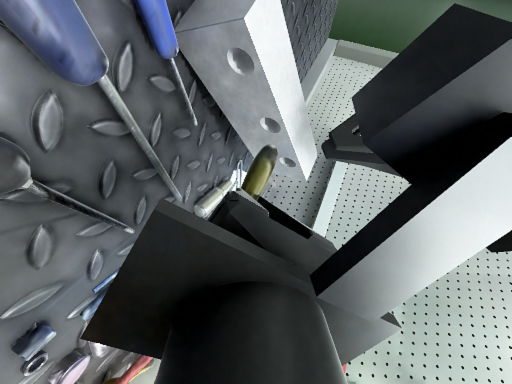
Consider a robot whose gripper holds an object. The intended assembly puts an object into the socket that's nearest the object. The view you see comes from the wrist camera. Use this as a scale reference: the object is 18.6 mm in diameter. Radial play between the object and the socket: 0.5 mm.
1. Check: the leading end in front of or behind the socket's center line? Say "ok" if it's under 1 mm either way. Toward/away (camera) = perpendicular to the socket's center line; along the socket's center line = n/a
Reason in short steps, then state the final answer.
Leading end at (271, 147), socket at (270, 125)
Gap along the axis ≈ 16.9 mm
Pushed straight in, it lands at (279, 132)
Its miss has a component of 1.8 px away from the viewer
Scale that way ≈ 0.63 px/mm
Offset = 1.8 / 0.63 = 2.9 mm
So: Behind
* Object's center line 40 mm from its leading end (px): (252, 187)
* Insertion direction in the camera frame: [0.42, -0.87, 0.26]
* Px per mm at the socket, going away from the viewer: 0.6
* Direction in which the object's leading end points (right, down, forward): [0.41, -0.87, 0.29]
